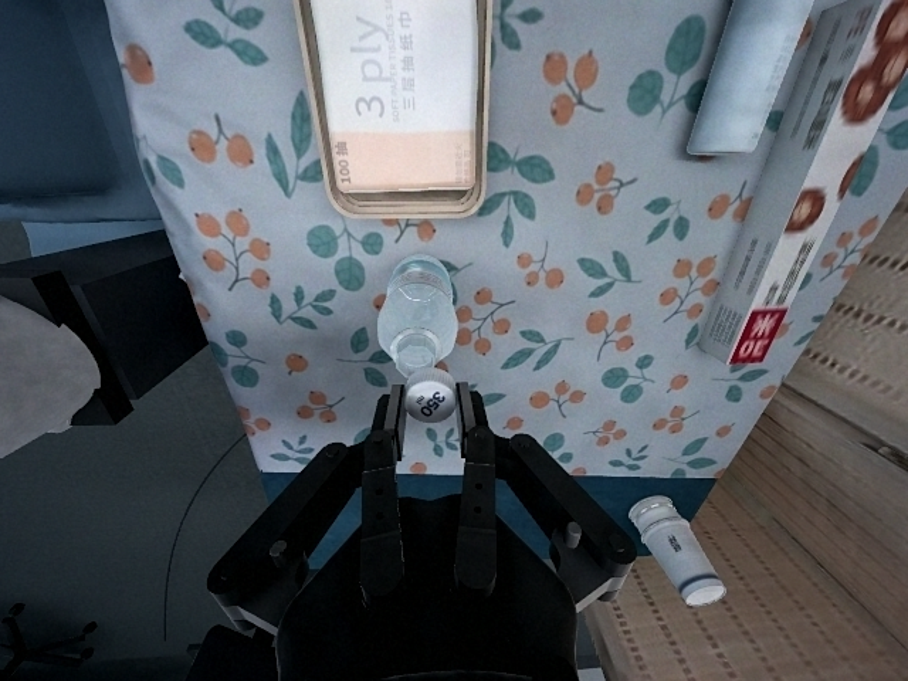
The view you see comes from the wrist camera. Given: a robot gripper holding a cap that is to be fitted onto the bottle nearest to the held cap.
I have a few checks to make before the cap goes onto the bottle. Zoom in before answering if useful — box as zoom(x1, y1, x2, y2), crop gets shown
zoom(360, 290, 510, 440)
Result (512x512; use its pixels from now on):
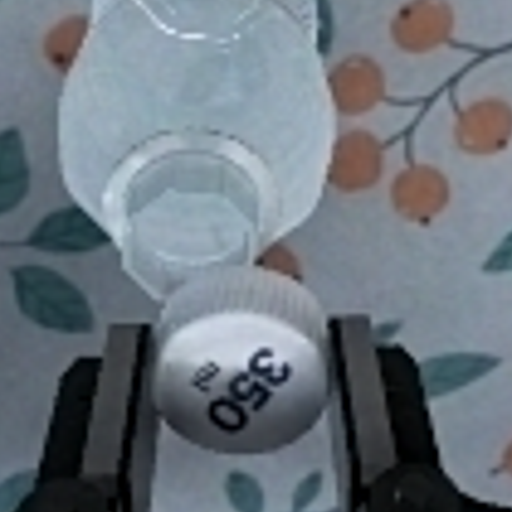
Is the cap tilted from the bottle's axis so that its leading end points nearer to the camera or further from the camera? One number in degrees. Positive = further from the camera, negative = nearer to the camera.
0.0
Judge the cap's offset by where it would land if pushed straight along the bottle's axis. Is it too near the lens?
No
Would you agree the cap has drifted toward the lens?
No
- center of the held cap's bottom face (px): (244, 336)
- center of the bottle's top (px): (189, 249)
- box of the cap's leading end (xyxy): [158, 265, 329, 403]
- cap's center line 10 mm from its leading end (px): (241, 372)
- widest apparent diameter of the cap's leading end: 172 px
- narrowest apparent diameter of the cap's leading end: 138 px
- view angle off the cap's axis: 36.1°
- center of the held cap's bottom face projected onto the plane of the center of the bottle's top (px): (243, 312)
